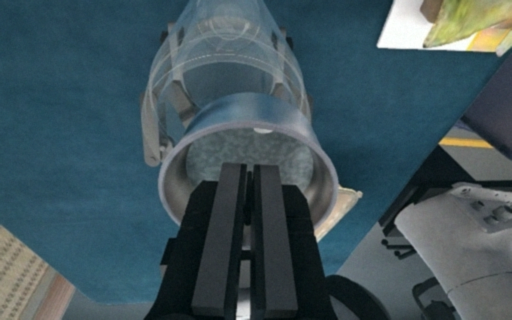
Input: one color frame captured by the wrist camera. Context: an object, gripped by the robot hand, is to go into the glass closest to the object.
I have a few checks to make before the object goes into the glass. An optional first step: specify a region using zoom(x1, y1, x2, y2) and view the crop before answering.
zoom(80, 0, 380, 300)
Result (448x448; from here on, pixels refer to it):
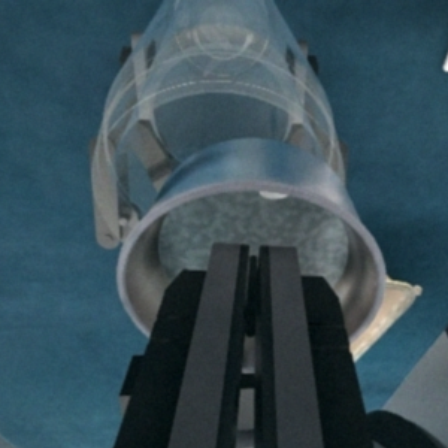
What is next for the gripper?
Swing the object's rear end 5 degrees right and 6 degrees away from the camera, pivoting on its leading end. Shift the object 7 mm left and 3 mm towards the camera. Then slide it straight in.
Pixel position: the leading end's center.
(254, 232)
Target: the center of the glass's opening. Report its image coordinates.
(223, 202)
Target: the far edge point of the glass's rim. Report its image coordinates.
(229, 274)
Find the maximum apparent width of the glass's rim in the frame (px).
223 px
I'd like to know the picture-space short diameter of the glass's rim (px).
179 px
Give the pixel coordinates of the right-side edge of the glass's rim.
(330, 198)
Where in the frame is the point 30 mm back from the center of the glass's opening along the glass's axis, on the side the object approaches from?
(223, 300)
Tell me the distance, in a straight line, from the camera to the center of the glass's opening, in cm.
8.8 cm
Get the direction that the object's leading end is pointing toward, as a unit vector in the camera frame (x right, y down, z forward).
[0.00, -0.61, 0.79]
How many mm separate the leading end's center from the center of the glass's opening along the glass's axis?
8 mm
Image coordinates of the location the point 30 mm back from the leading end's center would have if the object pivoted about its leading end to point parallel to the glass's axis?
(265, 344)
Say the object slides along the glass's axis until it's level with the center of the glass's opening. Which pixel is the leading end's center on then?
(252, 212)
